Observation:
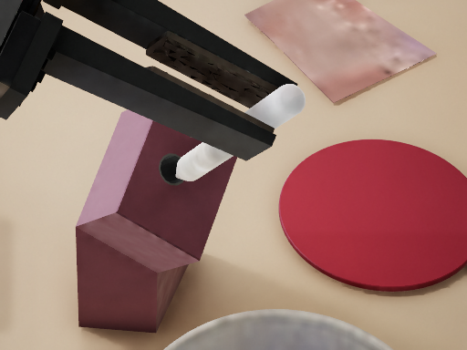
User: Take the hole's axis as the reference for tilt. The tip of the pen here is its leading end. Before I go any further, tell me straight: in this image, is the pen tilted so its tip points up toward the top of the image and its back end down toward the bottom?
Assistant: No
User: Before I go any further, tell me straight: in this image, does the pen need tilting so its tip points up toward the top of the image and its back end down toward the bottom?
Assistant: Yes
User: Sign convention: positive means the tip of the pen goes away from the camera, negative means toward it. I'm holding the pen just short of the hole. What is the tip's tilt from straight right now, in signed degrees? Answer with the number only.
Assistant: 15
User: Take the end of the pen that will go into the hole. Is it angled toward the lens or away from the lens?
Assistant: Away from the lens
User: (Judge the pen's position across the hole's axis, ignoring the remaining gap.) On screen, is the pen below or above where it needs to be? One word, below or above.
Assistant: below
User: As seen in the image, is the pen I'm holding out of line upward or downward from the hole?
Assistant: downward
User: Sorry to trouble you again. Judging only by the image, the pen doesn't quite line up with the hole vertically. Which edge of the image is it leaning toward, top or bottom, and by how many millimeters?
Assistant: Bottom, 3.1 mm
